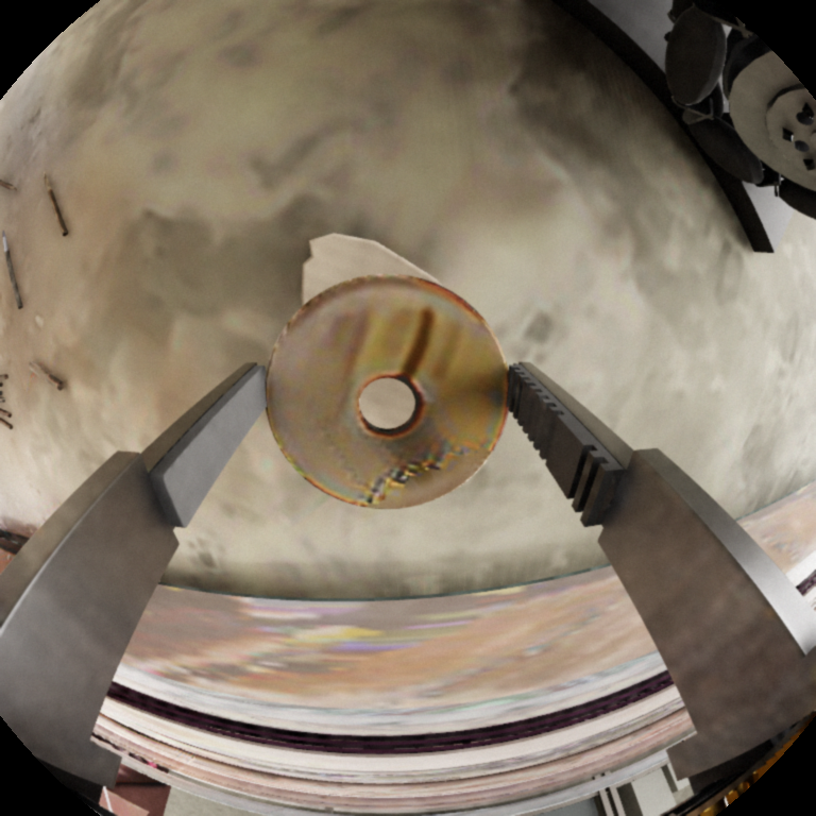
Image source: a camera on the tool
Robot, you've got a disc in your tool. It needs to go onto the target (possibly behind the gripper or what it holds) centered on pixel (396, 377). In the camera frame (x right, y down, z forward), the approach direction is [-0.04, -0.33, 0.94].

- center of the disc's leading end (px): (387, 403)
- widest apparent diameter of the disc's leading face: 241 px
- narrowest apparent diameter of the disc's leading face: 229 px
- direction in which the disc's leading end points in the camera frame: [-0.05, -0.33, 0.94]
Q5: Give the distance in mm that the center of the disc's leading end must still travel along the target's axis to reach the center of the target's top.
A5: Unclear when looking along the axis: about 46 to 63 mm. A side view would help.
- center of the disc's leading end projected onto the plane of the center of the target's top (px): (389, 360)
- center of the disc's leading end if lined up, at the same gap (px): (398, 429)
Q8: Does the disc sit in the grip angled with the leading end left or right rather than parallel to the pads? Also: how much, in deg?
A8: Hard to tell from this view: somewhere between 25° left and 10° right. A closer look or another angle would help.
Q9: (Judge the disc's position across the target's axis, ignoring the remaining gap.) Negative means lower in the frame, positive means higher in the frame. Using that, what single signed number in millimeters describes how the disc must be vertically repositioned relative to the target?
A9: -8 mm
